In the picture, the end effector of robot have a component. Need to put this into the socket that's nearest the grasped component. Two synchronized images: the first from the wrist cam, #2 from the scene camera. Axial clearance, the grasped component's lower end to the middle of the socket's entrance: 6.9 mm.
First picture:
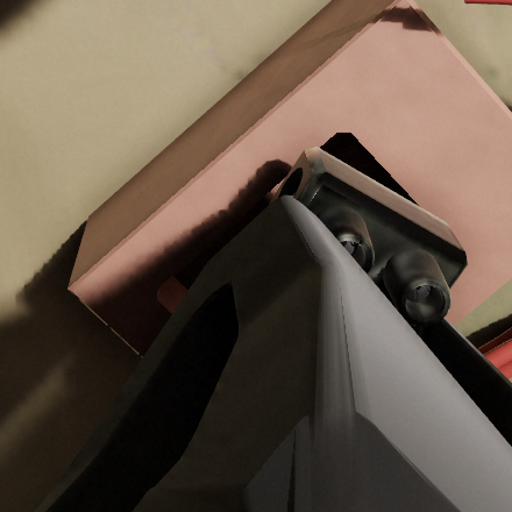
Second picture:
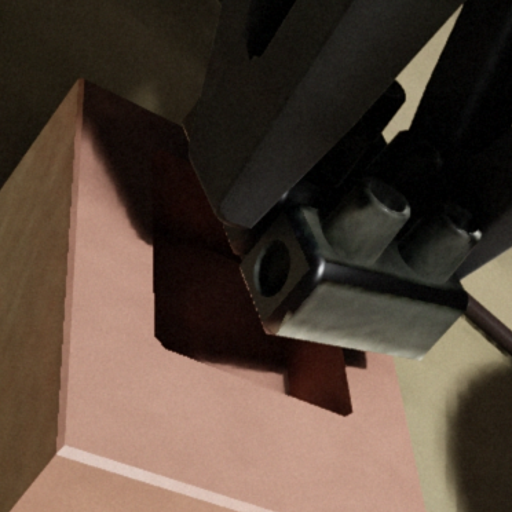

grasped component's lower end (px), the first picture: x=310, y=285
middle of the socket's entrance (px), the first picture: x=306, y=271
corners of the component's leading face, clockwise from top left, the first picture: x=308, y=139, x=451, y=222, x=312, y=420, x=169, y=346
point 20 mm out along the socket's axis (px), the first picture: x=325, y=358
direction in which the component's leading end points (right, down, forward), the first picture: [-0.08, -0.22, 0.97]
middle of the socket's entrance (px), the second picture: x=248, y=277
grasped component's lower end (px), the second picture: x=296, y=244
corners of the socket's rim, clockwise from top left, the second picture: x=150, y=144, x=320, y=225, x=354, y=420, x=154, y=344
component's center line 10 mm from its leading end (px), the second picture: x=350, y=179
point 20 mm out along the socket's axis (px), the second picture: x=355, y=147
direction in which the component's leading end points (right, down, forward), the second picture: [-0.63, 0.68, 0.37]
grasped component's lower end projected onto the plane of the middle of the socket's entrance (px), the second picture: x=260, y=287
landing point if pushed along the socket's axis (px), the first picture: x=304, y=258

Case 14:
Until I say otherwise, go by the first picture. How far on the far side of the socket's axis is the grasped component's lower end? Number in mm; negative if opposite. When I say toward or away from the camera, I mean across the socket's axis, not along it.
-1.8

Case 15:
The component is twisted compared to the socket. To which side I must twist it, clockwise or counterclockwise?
Clockwise

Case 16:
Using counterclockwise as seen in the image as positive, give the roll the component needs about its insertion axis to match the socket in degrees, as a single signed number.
-16

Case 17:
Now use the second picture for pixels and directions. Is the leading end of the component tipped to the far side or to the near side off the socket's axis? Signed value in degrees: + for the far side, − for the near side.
+1
